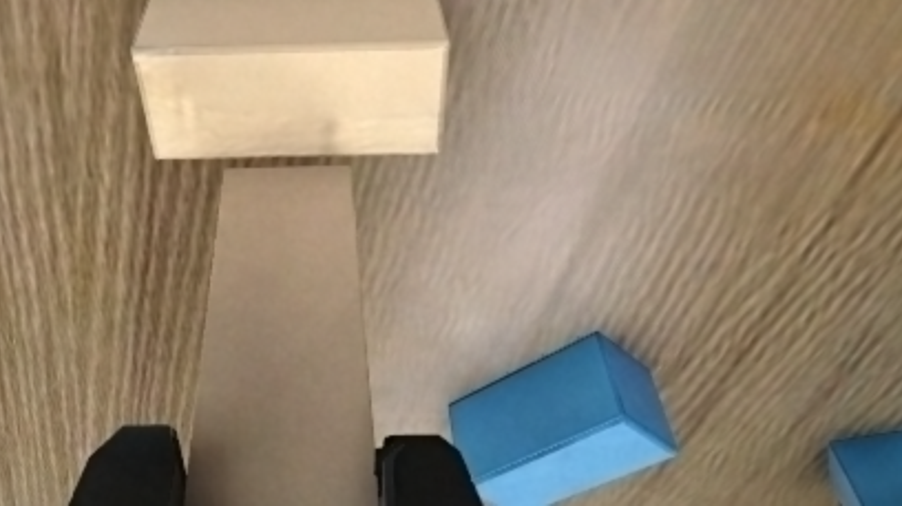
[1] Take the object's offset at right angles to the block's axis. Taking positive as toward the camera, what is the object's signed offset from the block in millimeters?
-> -25.4 mm
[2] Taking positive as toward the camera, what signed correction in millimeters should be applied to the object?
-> +25.4 mm
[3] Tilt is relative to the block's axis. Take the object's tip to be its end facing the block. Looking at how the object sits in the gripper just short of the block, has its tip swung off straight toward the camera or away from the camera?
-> Its tip has swung 10° away from the camera.
